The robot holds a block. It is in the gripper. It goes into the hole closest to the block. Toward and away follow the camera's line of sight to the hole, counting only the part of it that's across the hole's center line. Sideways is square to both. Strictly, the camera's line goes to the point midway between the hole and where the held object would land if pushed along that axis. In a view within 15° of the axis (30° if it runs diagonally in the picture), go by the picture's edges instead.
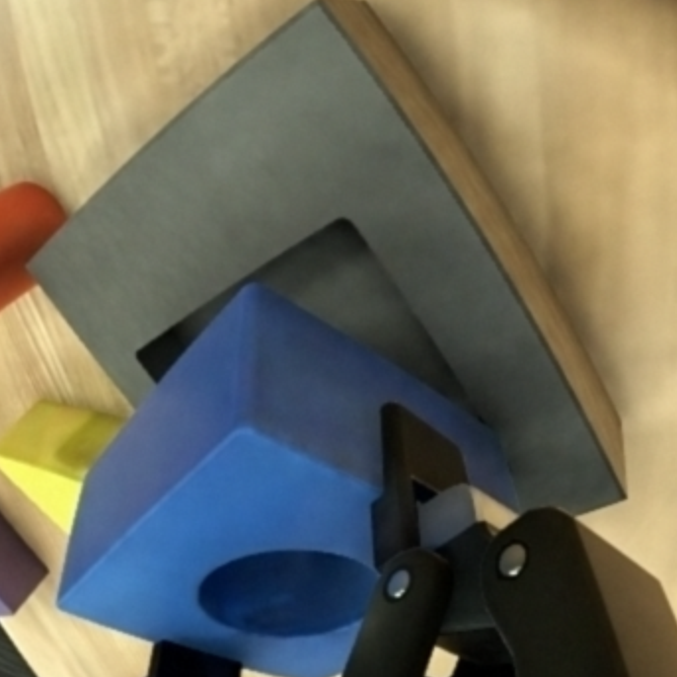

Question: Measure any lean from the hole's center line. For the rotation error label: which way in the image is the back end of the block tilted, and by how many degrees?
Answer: Right, 24°
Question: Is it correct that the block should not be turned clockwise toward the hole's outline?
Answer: No
